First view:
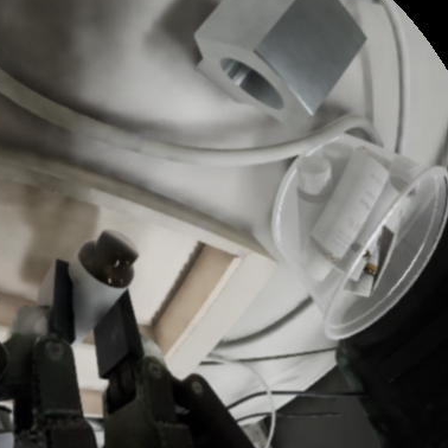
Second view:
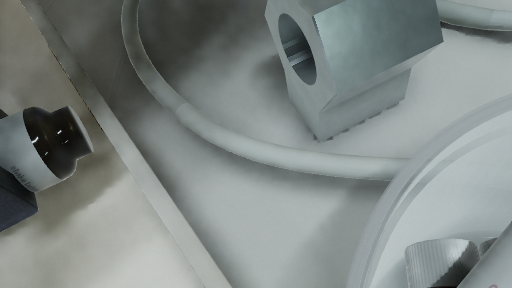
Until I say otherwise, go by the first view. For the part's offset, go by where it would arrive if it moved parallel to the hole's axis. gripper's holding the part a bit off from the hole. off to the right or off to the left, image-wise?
to the left
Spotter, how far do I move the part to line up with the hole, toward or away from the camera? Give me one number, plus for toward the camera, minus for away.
-6 mm
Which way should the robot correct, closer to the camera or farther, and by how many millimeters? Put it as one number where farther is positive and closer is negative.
+6 mm
